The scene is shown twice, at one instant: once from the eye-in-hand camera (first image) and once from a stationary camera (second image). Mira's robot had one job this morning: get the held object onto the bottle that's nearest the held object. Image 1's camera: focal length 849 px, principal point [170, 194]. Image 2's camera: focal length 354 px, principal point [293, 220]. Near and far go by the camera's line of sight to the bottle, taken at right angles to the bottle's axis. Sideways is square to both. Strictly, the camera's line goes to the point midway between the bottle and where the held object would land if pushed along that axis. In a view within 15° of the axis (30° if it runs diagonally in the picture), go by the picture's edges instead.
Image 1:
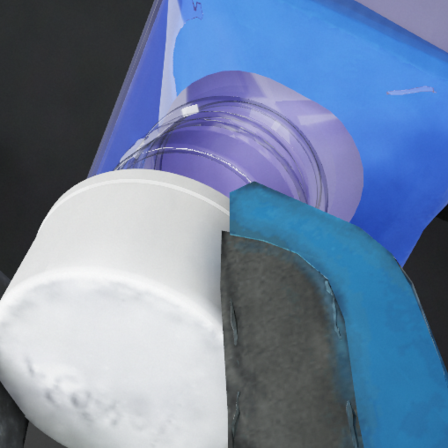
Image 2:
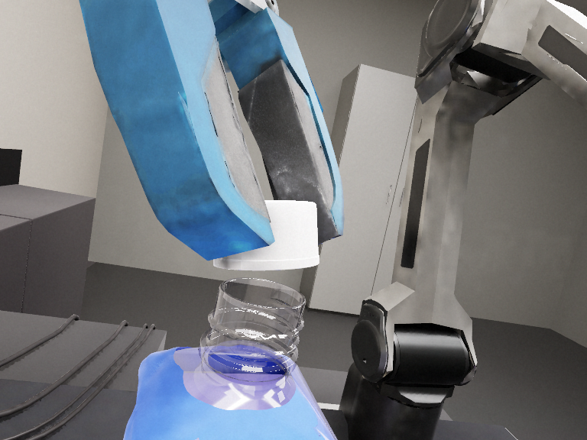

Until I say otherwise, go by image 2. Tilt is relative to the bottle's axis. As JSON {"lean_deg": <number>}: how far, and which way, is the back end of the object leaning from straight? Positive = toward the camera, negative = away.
{"lean_deg": -7.7}

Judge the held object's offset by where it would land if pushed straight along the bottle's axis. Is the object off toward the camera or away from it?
away

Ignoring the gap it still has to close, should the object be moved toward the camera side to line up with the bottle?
Yes

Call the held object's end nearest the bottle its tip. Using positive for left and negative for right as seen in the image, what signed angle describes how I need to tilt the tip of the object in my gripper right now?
11.4°

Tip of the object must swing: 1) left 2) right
1

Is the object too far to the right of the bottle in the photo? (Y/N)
N
